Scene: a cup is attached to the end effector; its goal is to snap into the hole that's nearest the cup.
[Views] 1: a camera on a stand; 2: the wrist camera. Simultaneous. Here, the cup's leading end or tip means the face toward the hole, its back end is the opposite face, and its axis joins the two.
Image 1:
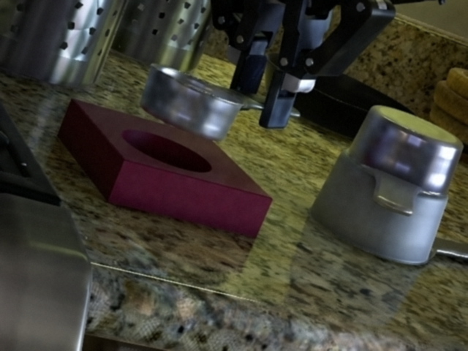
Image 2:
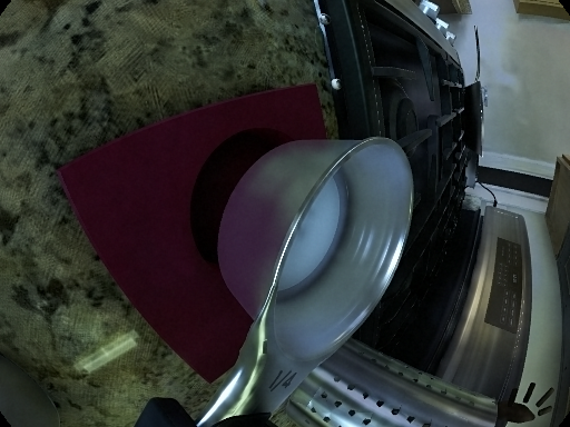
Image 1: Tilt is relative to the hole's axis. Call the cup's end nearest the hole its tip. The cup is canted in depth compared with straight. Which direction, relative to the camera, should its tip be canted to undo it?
Away from the camera

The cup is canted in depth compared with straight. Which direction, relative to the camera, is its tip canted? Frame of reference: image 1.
Toward the camera

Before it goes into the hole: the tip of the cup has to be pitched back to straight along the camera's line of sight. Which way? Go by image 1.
Away from the lens

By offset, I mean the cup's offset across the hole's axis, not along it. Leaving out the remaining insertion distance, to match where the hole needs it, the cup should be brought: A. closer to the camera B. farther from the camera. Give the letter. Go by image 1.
A

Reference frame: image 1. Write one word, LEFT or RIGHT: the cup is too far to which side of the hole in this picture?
RIGHT

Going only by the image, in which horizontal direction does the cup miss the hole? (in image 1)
Rightward

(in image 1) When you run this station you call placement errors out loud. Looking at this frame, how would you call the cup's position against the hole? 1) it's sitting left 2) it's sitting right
2
